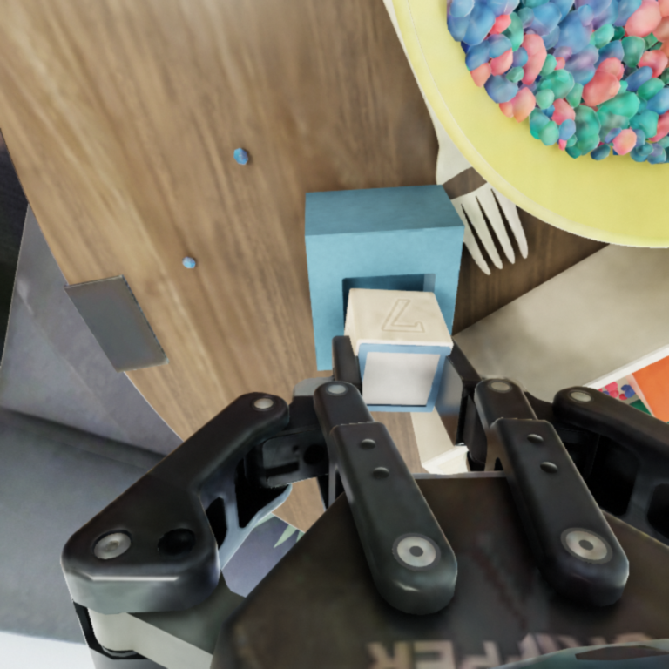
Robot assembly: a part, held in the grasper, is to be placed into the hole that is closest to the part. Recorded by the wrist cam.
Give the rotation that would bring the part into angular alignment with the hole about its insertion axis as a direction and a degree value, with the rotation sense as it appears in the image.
anticlockwise 8 deg
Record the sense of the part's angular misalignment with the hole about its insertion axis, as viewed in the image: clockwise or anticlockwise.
clockwise
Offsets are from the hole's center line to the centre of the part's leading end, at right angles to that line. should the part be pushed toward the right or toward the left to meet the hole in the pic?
toward the right
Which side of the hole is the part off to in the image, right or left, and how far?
Left, 1.6 mm
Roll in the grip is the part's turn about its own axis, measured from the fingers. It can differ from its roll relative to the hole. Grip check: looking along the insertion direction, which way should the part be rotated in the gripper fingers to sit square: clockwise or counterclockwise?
Counterclockwise
